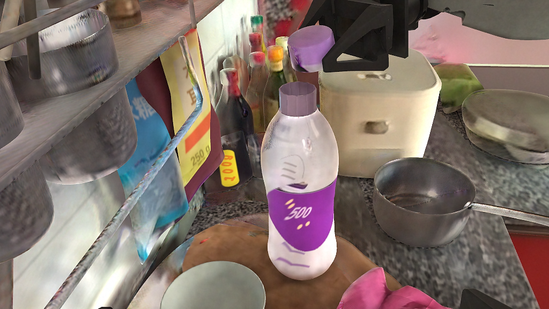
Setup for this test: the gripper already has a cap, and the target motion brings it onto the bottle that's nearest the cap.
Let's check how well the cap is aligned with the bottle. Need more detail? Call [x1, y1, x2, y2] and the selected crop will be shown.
[260, 0, 390, 130]
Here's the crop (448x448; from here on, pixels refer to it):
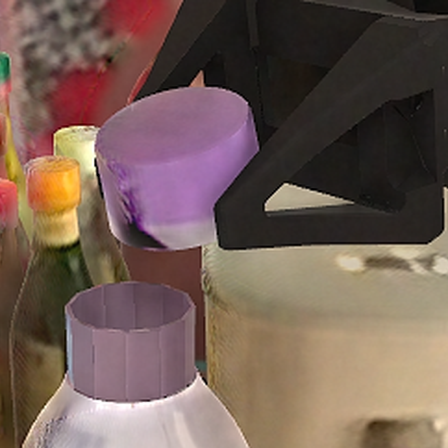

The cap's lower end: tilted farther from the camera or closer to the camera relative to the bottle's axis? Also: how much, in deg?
farther, 10 degrees

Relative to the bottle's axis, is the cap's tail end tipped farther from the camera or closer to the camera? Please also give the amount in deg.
closer, 10 degrees

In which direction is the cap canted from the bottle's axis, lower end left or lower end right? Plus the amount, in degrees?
right, 11 degrees

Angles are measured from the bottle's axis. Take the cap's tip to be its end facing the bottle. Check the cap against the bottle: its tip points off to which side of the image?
Right

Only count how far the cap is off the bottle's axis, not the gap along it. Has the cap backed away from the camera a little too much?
No

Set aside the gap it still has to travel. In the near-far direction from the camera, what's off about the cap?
It's too near the camera.
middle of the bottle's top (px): [130, 305]
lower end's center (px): [188, 207]
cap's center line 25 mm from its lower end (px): [172, 132]
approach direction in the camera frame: [0.04, 0.85, 0.53]
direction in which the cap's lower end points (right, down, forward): [0.25, 0.73, 0.64]
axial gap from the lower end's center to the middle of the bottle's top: 40.6 mm
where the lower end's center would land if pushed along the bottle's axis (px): [187, 331]
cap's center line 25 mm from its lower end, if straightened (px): [189, 124]
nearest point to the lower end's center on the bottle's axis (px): [128, 185]
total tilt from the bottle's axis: 15 degrees
